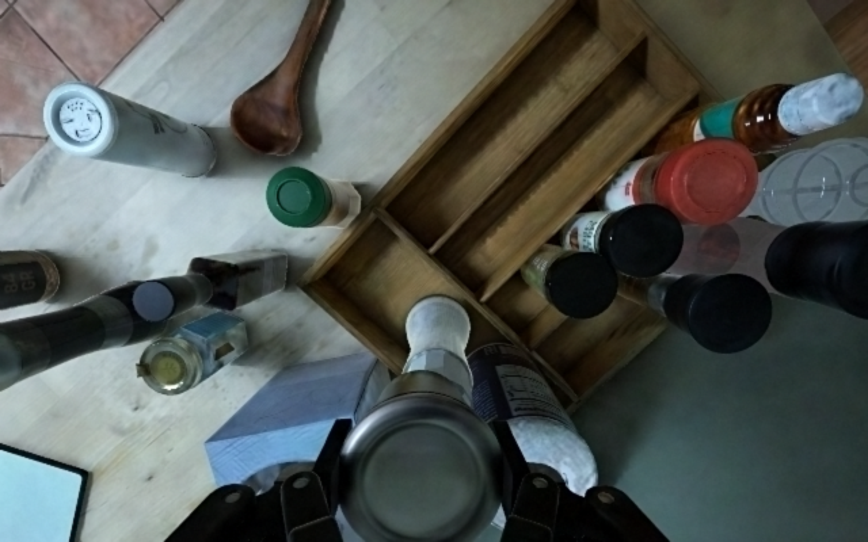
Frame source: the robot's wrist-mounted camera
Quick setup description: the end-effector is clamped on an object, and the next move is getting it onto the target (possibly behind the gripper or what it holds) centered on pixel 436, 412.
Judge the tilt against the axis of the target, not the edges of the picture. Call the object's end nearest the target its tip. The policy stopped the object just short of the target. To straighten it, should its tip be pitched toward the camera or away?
Its tip should be pitched toward the camera.
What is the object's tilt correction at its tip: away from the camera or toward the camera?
The tip needs 6.7° toward the camera.
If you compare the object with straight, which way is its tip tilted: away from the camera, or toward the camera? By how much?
Away from the camera, 6.7 degrees
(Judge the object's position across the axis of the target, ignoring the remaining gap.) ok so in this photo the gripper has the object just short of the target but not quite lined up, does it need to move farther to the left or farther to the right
farther to the right
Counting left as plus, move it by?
-8.3 mm
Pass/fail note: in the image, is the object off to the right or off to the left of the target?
Off to the left
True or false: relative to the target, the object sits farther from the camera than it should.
False
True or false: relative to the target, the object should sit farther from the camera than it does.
True
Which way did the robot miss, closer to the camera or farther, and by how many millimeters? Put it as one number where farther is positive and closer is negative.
-1.8 mm
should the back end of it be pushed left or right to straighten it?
left
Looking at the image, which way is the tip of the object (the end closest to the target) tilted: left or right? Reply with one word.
left
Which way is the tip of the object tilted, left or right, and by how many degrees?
Left, 2.9 degrees
